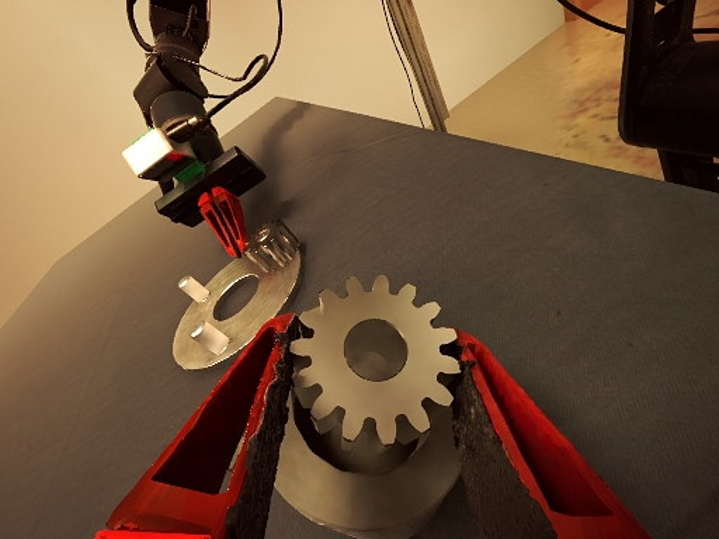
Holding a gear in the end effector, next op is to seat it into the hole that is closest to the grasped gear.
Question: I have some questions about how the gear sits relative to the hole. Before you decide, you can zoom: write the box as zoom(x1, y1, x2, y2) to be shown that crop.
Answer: zoom(180, 230, 480, 530)
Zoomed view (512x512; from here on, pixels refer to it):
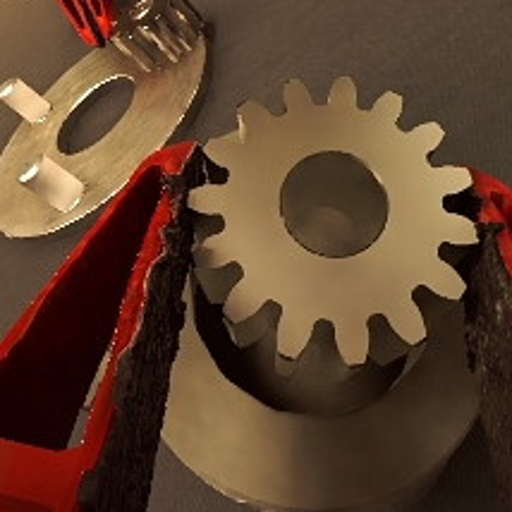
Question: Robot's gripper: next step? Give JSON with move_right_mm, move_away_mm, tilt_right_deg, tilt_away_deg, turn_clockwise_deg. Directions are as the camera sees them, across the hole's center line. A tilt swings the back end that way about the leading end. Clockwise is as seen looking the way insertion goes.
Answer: {"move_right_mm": 0.2, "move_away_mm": -0.7, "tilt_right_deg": 0, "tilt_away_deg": 6, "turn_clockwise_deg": 0}
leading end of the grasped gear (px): [321, 248]
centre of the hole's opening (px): [314, 274]
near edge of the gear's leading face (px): [281, 375]
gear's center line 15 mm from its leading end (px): [328, 223]
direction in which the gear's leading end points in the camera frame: [-0.05, 0.53, 0.84]
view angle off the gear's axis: 15°
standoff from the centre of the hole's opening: 12 mm
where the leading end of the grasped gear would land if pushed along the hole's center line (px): [314, 270]
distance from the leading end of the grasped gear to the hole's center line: 1 mm
